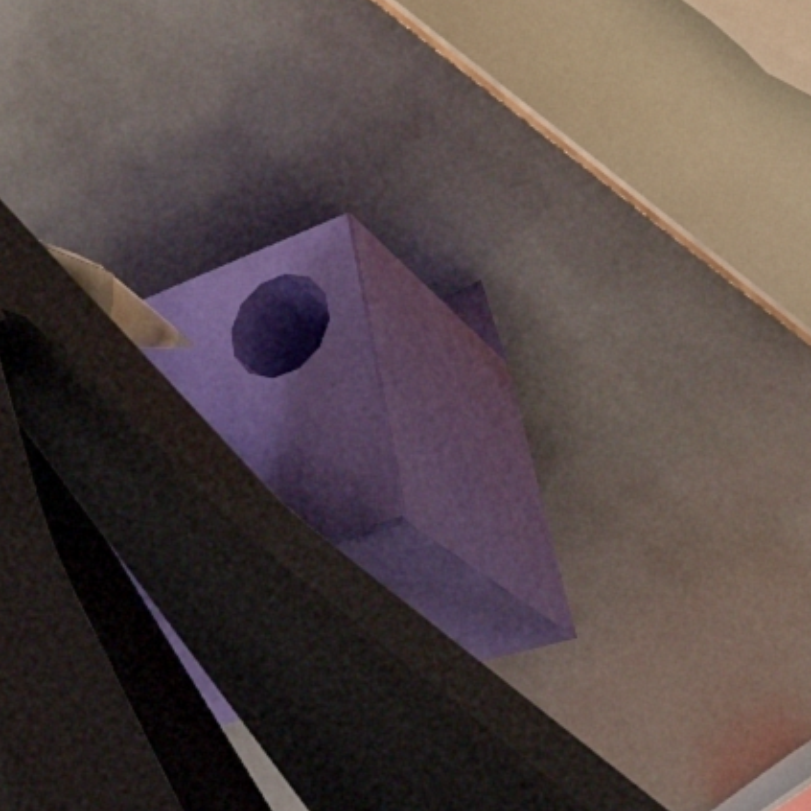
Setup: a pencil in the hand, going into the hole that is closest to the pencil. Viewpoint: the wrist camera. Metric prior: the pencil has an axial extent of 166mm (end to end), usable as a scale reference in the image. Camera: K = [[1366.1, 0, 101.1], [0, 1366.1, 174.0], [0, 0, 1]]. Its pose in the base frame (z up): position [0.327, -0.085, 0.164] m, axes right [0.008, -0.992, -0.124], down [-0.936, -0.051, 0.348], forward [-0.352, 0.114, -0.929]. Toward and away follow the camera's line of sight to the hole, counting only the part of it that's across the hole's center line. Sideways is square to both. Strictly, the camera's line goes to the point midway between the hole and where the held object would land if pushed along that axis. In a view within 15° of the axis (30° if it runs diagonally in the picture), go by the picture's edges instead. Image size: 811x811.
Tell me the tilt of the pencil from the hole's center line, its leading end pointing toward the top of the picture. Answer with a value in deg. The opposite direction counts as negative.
+10
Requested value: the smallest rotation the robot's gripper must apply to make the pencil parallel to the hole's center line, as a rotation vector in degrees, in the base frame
[-2, 8, -6]
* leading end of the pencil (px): (197,347)
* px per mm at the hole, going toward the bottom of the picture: 10.7
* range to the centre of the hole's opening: 12.9 cm
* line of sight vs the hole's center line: 40°
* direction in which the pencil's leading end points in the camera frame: [0.65, 0.30, 0.69]
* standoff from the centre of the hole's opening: 6 mm
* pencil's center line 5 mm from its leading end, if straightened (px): (166,324)
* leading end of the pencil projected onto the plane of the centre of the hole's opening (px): (232,372)
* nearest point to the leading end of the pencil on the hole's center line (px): (245,298)
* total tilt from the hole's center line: 11°
